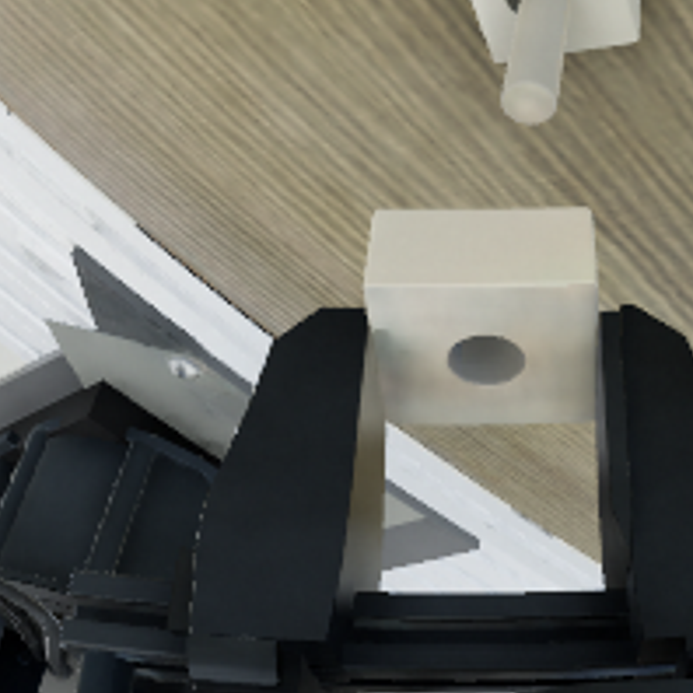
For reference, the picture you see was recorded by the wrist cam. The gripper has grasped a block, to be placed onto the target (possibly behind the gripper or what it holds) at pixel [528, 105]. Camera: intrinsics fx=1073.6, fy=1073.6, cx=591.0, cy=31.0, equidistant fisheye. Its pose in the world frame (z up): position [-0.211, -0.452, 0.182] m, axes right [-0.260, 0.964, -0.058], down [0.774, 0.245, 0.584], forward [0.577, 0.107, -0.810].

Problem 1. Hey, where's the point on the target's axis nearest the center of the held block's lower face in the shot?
(504, 257)
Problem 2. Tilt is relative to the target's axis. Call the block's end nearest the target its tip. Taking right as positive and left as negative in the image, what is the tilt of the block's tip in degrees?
-6°
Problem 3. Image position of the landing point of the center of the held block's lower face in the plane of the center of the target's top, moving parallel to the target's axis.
(512, 130)
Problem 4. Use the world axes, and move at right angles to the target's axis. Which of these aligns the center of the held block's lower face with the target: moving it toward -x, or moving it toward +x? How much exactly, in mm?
-x, 6.1 mm
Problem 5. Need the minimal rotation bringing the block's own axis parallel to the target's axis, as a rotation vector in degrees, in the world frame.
[6, 5, 0]
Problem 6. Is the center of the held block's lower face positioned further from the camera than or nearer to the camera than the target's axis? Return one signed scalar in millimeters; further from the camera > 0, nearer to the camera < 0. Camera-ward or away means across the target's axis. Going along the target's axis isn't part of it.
5.9
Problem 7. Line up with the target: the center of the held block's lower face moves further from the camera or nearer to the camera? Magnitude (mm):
nearer, 5.9 mm
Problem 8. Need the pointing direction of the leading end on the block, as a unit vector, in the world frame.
[0.09, -0.10, -0.99]
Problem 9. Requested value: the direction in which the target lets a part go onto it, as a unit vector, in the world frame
[0.00, 0.00, -1.00]
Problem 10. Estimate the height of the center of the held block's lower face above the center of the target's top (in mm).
33.3 mm
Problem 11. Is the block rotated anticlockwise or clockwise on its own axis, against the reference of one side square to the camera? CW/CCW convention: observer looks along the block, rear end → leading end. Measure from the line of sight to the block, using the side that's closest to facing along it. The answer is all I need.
anticlockwise
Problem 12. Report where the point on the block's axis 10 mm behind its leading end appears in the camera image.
(485, 333)
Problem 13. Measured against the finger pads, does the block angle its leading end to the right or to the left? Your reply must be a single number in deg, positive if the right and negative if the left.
0
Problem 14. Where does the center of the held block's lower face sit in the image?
(486, 281)
